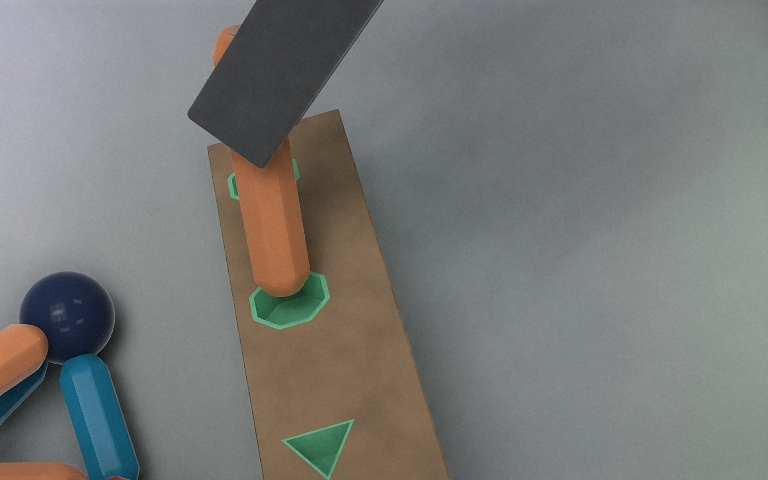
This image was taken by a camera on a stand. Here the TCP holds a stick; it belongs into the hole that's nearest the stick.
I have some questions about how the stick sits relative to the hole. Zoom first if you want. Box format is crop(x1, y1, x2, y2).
crop(210, 130, 440, 360)
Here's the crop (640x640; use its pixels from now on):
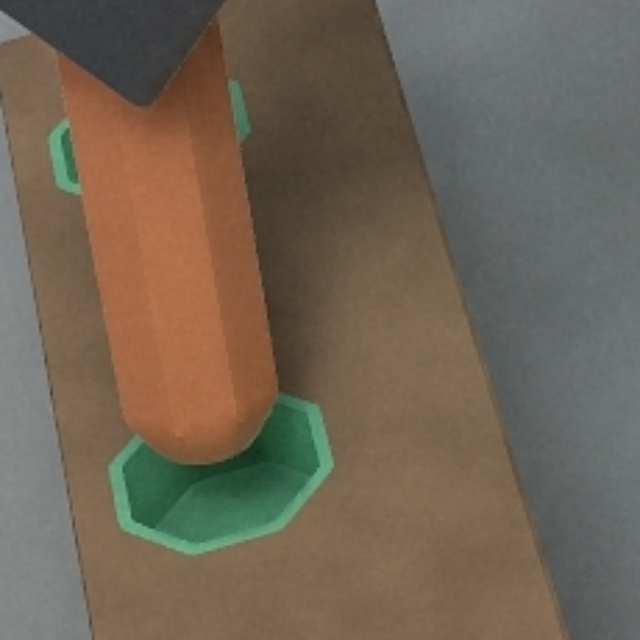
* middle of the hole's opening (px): (220, 466)
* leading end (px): (206, 439)
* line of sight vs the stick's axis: 59°
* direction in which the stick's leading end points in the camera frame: [0.11, 0.86, 0.50]
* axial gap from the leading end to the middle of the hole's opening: 2 mm
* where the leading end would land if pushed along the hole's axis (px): (210, 449)
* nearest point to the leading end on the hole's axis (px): (216, 456)
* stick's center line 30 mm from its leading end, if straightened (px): (137, 243)
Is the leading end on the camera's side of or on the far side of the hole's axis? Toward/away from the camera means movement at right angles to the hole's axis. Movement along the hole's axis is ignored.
far side
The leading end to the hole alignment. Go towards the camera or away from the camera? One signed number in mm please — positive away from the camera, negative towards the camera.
-3
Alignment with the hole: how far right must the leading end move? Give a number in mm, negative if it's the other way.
0
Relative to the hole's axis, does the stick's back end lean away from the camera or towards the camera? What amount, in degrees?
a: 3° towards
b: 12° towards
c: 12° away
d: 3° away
c
